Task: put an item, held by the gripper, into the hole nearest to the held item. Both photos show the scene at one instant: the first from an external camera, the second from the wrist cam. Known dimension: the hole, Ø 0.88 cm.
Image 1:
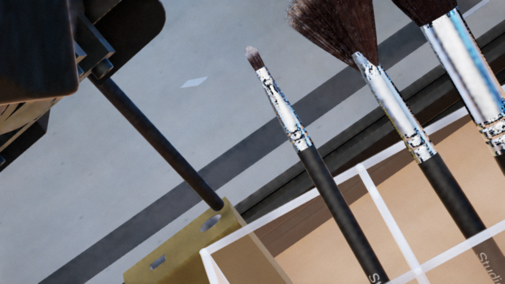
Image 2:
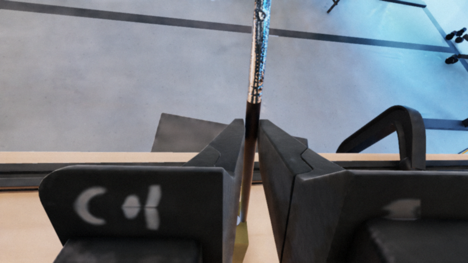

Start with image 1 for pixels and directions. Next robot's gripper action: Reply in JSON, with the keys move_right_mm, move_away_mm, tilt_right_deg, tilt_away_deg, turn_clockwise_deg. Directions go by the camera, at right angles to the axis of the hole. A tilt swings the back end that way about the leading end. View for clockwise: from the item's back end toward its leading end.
{"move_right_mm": -6.1, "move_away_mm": 1.8, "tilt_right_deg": 5, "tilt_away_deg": 0, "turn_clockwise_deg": 0}
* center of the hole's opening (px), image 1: (210, 222)
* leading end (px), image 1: (220, 208)
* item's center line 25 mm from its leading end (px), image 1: (174, 158)
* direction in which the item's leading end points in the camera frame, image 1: [0.64, 0.71, 0.29]
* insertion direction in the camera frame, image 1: [0.58, 0.76, 0.29]
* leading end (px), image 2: (243, 220)
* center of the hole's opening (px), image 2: (233, 219)
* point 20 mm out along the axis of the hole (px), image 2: (236, 205)
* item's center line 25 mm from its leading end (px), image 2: (244, 201)
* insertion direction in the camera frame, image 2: [-0.09, 0.72, 0.69]
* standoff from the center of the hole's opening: 2 mm
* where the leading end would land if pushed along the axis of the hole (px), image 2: (242, 221)
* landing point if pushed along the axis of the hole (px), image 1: (224, 213)
